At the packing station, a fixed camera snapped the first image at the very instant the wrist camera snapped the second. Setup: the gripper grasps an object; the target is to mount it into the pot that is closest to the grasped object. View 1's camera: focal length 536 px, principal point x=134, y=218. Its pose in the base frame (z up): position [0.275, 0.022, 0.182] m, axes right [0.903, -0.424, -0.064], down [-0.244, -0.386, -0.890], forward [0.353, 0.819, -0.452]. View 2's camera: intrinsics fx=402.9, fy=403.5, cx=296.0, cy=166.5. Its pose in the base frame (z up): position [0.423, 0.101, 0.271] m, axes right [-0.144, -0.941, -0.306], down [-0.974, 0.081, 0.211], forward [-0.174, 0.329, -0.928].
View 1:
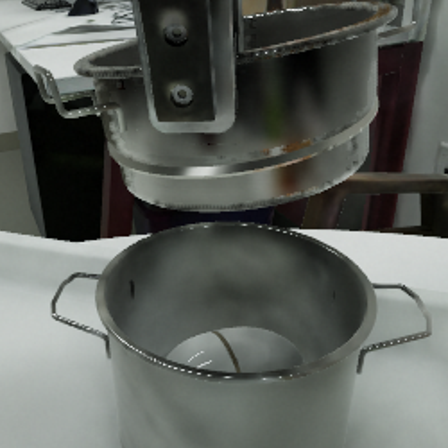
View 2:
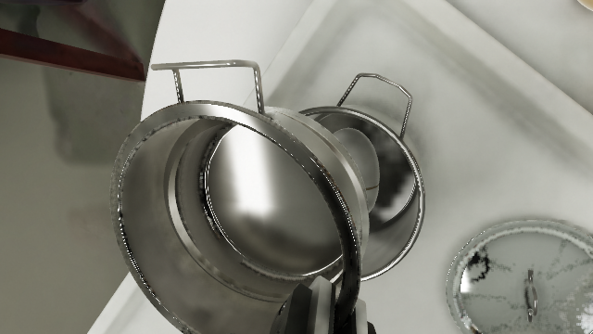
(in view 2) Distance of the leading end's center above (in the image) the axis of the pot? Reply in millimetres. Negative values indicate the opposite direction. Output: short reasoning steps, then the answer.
Leading end at x=278, y=198, pot at x=329, y=199
Gap along the axis ≈ 37.5 mm
Pushed straight in, it lands at x=302, y=178
Its miss has a component of 18.6 px up in the image
Scale that way ≈ 1.83 px/mm
Offset = 18.6 / 1.83 = 10.2 mm
So: +10.2
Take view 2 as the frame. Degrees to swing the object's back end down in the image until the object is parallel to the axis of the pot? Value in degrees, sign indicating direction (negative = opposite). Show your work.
Leading end at x=278, y=198
30 mm back along its center line: x=244, y=227
If it were straight, that would be at x=250, y=221
The difference has a component of 7.8 px down in the image
At about 2.52 px/mm, that's 7.8 / 2.52 = 3.1 mm
Its back end leans asin(3.1 / 30) = 6° that way, so its leading end points up in the image
So: -6
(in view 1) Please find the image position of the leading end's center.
x=240, y=165
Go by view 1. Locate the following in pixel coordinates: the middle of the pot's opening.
x=230, y=282
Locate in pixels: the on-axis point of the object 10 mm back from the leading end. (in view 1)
x=237, y=138
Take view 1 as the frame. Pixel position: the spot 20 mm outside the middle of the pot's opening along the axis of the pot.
x=231, y=233
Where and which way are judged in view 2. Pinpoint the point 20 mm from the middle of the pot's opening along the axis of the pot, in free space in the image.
x=319, y=211
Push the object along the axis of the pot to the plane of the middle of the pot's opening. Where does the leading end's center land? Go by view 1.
x=238, y=257
